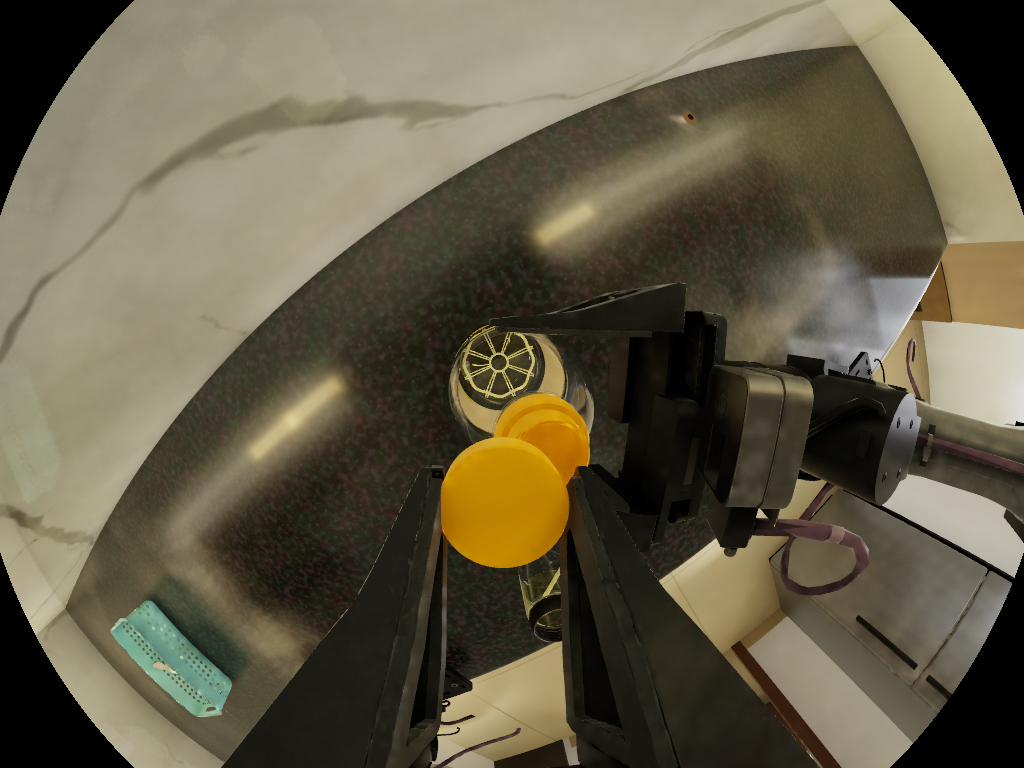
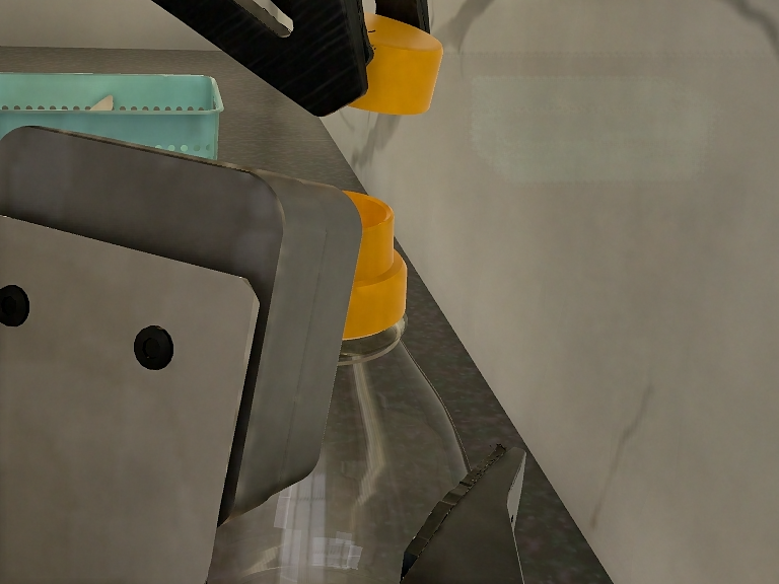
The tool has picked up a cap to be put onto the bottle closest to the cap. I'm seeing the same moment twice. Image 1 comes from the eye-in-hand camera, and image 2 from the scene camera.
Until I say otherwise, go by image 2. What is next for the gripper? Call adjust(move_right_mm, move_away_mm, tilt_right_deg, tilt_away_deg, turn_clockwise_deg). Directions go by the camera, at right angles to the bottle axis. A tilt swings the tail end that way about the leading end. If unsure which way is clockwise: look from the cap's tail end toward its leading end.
adjust(-4.6, -15.3, -10, 2, 0)
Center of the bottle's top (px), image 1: (550, 458)
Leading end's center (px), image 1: (502, 495)
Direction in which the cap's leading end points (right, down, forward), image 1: [-0.06, 0.02, 1.00]
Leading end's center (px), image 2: (358, 89)
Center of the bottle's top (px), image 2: (330, 209)
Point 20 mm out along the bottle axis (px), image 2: (334, 106)
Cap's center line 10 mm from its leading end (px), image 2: (370, 40)
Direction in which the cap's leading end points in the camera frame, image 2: [-0.24, 0.87, 0.43]
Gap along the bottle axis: 0.0199 m
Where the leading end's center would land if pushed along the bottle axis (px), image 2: (354, 185)
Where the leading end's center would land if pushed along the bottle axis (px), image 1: (497, 465)
